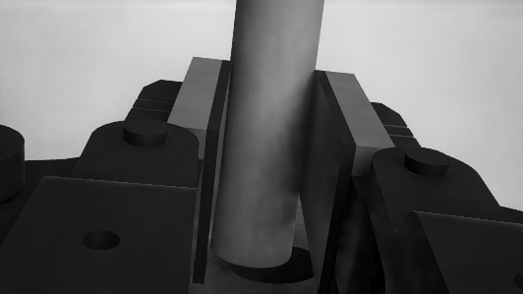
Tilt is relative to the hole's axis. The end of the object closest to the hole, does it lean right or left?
It leans left.
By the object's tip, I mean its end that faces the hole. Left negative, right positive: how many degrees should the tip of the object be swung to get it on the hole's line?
7°
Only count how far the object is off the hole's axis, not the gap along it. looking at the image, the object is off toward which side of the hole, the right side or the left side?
the left side
